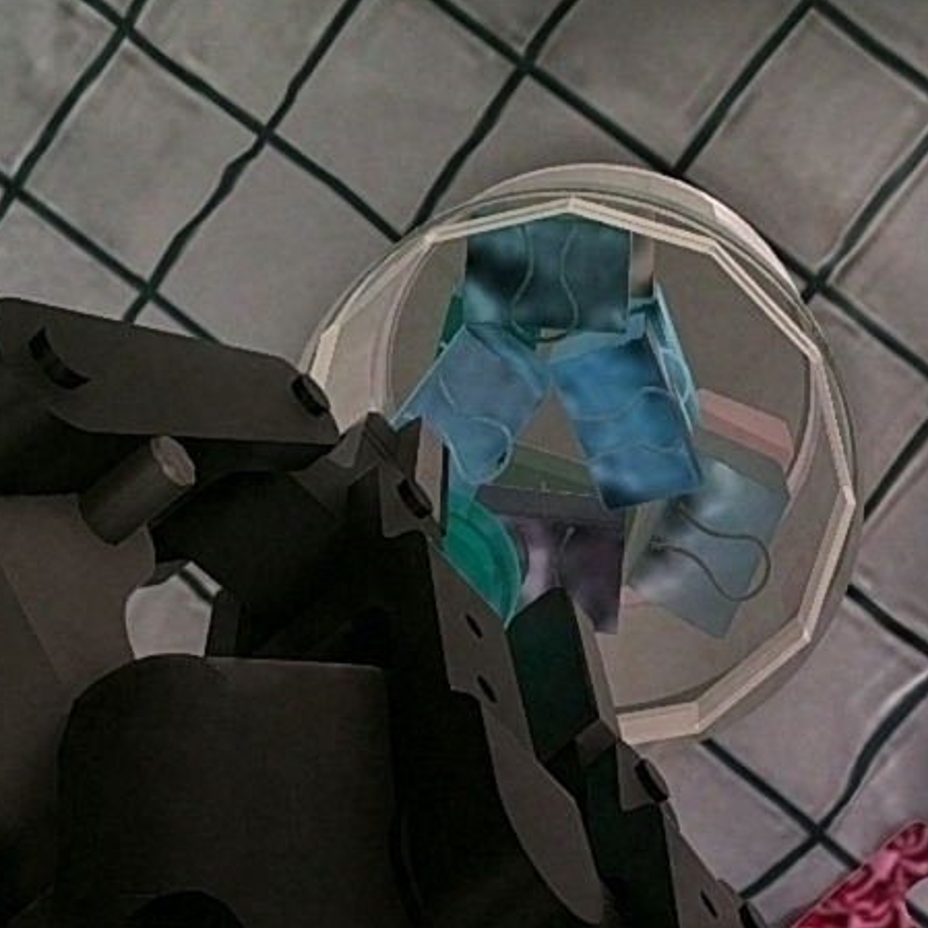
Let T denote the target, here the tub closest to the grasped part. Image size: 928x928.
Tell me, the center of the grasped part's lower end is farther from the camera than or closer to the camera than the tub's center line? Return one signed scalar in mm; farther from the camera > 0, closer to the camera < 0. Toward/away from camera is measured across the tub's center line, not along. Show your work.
Leading end at (429, 565), tub at (562, 486)
Gap along the axis ≈ 14.0 mm
Pushed straight in, it lands at (445, 528)
Its miss has a component of 78.5 px farther from the camera
Scale that way ≈ 5.64 px/mm
Offset = 78.5 / 5.64 = 13.9 mm
=> +13.9
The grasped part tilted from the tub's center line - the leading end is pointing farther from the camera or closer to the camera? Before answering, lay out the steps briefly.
If it were straight, the grasped part would be seen about 28° from end-on
It's seen about 34° from end-on
Its tail end leans 34 - 28 = 6° farther from the camera, so its leading end points closer to the camera
=> Closer
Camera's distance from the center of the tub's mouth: 20.3 cm
